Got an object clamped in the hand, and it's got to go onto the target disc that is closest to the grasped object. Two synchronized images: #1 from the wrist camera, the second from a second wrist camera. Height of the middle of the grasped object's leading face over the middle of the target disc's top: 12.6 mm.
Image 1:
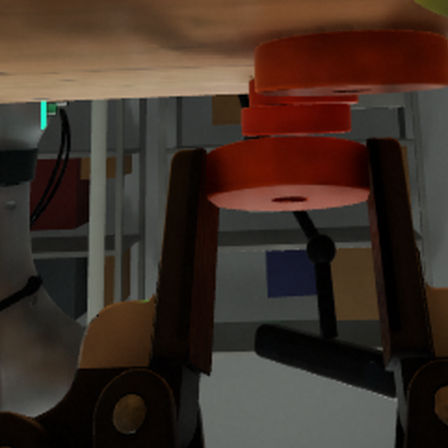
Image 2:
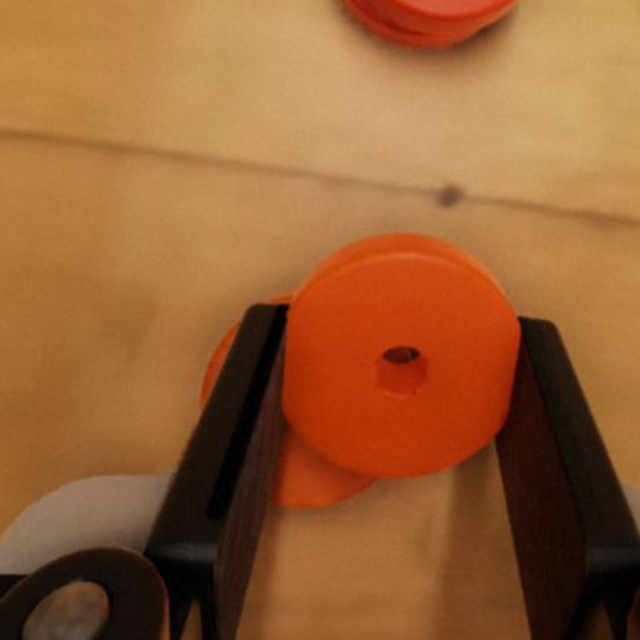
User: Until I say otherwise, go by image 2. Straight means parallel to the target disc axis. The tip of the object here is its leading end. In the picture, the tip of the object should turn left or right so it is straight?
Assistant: left
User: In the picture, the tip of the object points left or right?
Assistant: right
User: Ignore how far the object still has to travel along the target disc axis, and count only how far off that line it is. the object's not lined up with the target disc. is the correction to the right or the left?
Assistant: to the left
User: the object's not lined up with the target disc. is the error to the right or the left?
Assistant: to the right
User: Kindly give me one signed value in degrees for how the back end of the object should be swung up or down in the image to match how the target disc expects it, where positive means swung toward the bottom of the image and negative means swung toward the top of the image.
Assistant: -15°
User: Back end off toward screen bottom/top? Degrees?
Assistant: Toward screen bottom, 15°
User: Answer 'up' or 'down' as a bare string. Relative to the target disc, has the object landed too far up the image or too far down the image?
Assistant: up
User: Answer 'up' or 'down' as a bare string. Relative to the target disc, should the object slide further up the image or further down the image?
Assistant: down
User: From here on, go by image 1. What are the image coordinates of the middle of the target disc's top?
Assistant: (352, 91)
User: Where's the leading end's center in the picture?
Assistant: (288, 155)
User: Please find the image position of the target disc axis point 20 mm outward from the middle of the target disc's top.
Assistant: (358, 197)
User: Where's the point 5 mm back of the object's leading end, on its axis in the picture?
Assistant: (289, 179)
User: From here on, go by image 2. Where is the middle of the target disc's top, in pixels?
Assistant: (311, 401)
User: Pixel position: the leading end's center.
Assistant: (400, 341)
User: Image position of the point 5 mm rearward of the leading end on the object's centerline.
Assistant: (401, 357)
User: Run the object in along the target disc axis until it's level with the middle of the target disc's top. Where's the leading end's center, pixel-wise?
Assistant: (396, 326)
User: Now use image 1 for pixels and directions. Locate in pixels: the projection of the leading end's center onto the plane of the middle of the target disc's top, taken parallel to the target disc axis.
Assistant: (286, 97)
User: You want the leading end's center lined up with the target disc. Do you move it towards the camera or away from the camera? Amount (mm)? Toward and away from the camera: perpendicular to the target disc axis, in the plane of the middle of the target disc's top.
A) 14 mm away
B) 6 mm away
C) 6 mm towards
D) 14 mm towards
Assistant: D
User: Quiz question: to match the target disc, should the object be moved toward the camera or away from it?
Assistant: Toward it
